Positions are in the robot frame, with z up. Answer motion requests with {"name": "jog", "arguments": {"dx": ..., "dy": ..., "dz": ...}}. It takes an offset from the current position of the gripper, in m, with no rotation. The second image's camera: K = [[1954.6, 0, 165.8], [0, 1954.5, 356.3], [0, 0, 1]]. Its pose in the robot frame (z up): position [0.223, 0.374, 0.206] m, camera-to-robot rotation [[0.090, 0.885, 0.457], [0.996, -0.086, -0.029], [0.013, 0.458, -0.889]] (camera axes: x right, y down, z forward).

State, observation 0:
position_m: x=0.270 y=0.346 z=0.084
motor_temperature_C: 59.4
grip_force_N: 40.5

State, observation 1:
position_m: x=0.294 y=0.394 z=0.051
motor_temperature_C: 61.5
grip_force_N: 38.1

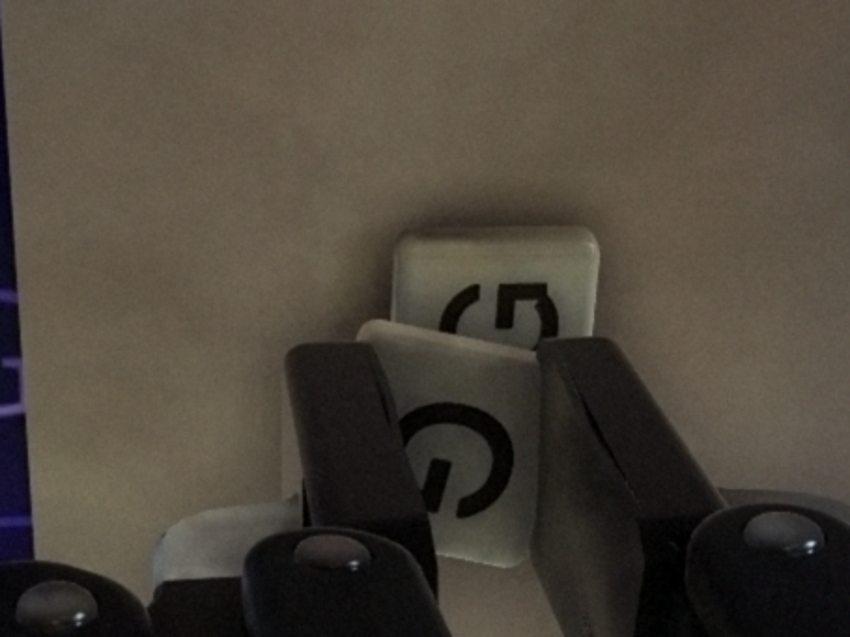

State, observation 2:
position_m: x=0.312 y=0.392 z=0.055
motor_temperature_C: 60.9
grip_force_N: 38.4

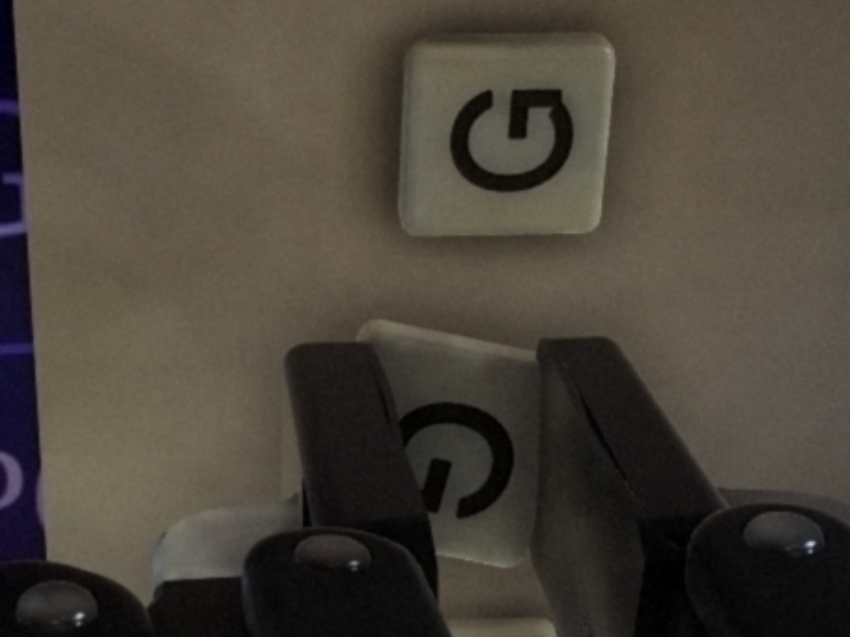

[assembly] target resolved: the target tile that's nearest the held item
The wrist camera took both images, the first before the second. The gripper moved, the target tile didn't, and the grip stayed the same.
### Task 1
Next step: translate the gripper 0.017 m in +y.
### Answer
{"name": "jog", "arguments": {"dx": 0.000, "dy": 0.017, "dz": 0.000}}
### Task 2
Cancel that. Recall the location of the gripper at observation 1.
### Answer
x=0.294 y=0.394 z=0.051
